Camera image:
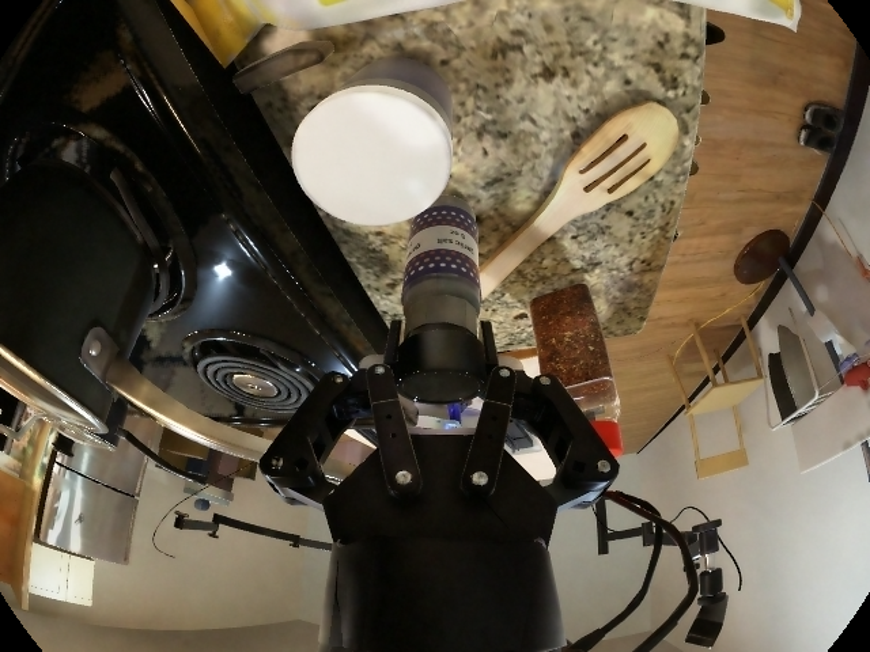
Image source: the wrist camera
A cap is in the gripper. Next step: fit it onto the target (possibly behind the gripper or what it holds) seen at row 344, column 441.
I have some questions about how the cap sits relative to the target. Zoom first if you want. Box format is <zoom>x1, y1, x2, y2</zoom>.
<zoom>370, 270, 510, 410</zoom>
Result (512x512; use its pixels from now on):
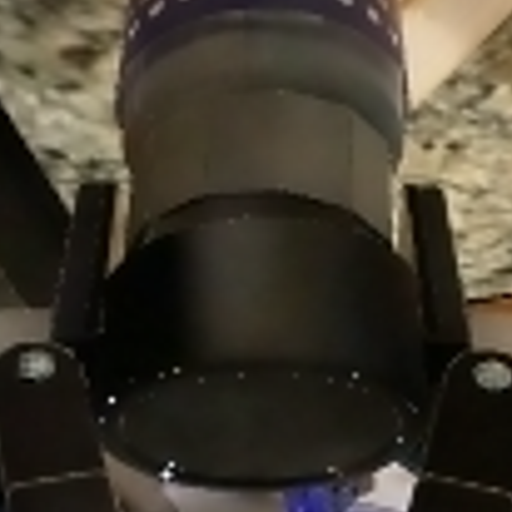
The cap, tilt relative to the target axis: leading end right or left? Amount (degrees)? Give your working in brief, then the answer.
Leading end at [264, 299]
20 mm back along its center line: [262, 430]
If it were straight, that would be at [261, 428]
The difference has a component of 0.9 px right
At about 7.58 px/mm, that's 0.9 / 7.58 = 0.1 mm
Its tail end leans asin(0.1 / 20) = 0° that way
So: 0 deg
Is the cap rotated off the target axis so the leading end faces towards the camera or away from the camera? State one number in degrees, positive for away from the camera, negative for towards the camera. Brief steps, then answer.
If it were straight, the cap would be seen about 59° from end-on
It's seen about 60° from end-on
Its tail end leans 60 - 59 = 1° away from the camera, so its leading end points towards the camera
So: -1
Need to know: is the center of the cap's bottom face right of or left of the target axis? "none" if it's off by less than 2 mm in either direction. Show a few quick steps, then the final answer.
Leading end at [264, 299], target at [261, 269]
Gap along the axis ≈ 5.8 mm
Pushed straight on, it lands at [265, 264]
Its miss has a component of 3.8 px right
Scale that way ≈ 7.01 px/mm
Offset = 3.8 / 7.01 = 0.5 mm
So: none
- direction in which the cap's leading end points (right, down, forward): [0.03, -0.83, 0.56]
